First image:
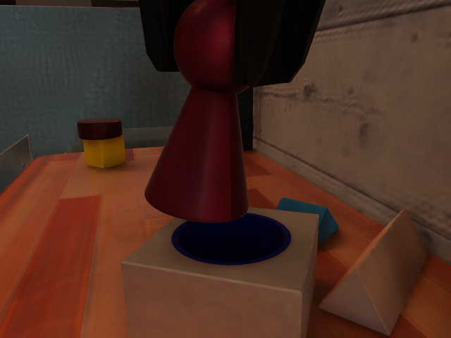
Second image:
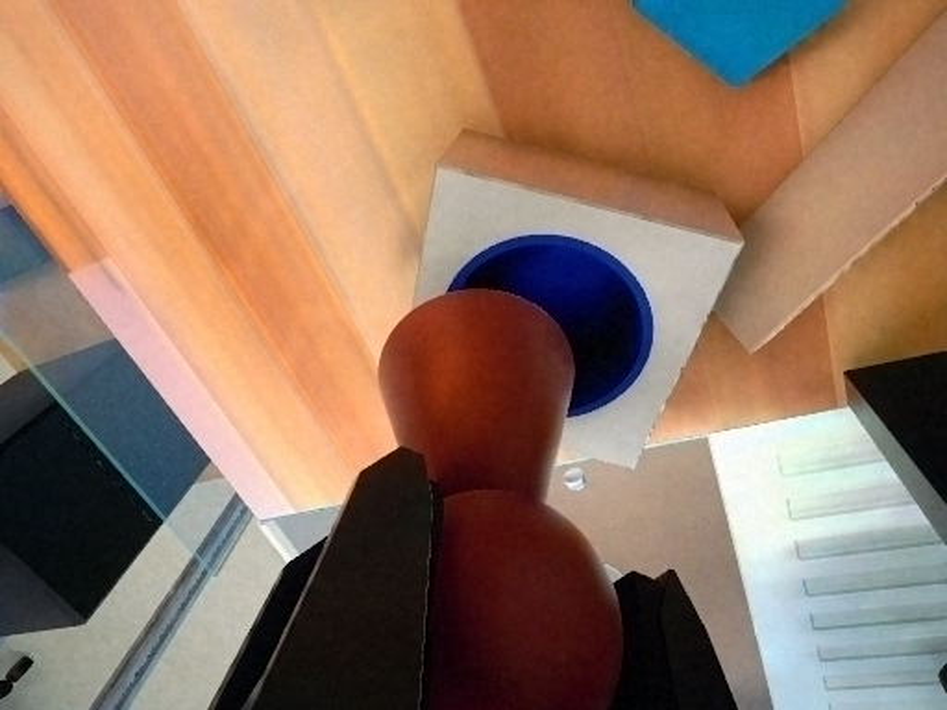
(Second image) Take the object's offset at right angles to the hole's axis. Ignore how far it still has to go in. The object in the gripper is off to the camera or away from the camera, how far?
Away from the camera, 3.8 mm.

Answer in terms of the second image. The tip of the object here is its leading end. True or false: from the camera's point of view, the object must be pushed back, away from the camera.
False

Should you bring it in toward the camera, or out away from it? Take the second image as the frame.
In toward the camera

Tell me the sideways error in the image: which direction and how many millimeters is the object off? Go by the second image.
Left, 12.1 mm

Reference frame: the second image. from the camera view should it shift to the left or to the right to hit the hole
to the right

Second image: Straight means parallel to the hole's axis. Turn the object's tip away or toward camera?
toward

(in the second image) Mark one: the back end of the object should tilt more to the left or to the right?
left

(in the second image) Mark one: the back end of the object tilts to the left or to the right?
right
